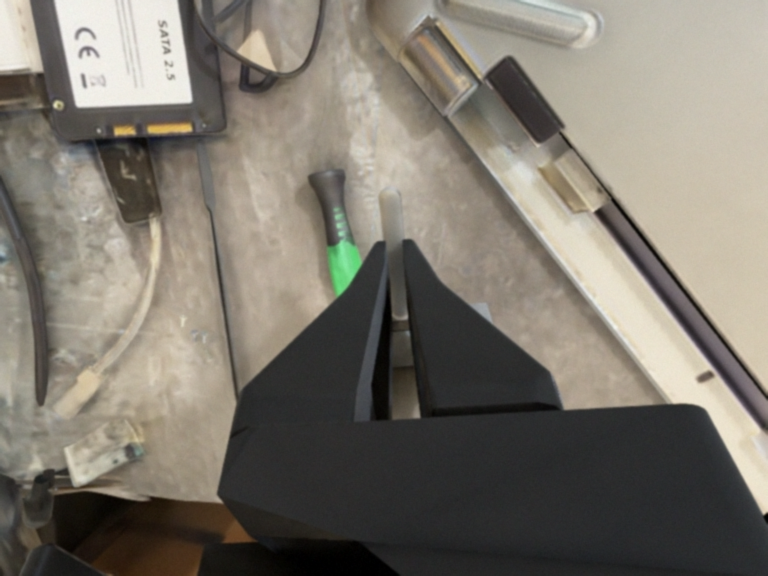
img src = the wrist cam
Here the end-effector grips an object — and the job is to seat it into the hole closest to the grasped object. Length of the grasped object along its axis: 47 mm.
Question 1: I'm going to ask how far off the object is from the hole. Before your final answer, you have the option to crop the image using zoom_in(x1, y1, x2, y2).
zoom_in(360, 250, 460, 350)
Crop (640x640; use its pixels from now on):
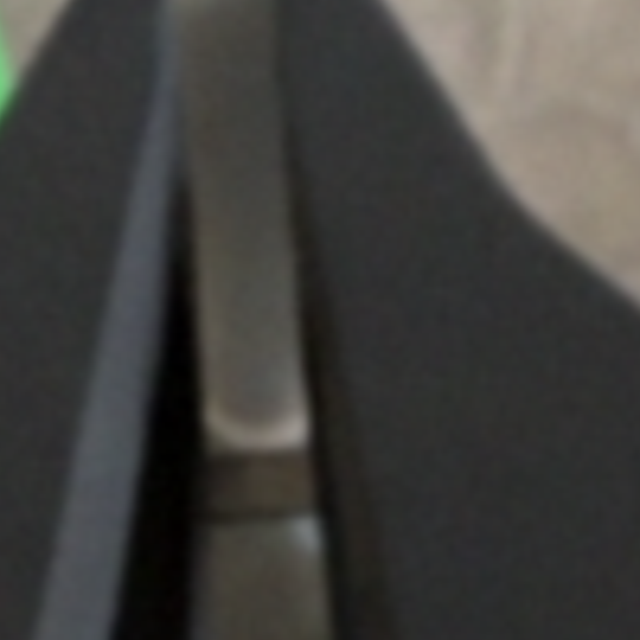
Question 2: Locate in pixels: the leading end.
(266, 450)
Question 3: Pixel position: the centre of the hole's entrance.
(273, 484)
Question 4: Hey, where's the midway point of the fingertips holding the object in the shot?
(229, 42)
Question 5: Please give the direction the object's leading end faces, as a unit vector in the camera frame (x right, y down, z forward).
[0.09, 0.81, 0.58]
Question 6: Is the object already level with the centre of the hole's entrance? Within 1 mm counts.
yes
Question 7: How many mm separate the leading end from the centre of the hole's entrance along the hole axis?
0.5 mm
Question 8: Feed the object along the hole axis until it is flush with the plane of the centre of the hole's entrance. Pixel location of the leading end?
(267, 457)
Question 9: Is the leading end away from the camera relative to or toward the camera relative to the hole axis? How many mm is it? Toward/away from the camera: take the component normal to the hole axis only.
away, 2.2 mm
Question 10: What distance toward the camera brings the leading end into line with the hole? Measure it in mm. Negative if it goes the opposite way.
2.2
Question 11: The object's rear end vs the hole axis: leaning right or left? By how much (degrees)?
right, 1 degree
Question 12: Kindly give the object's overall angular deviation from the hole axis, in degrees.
1 degree
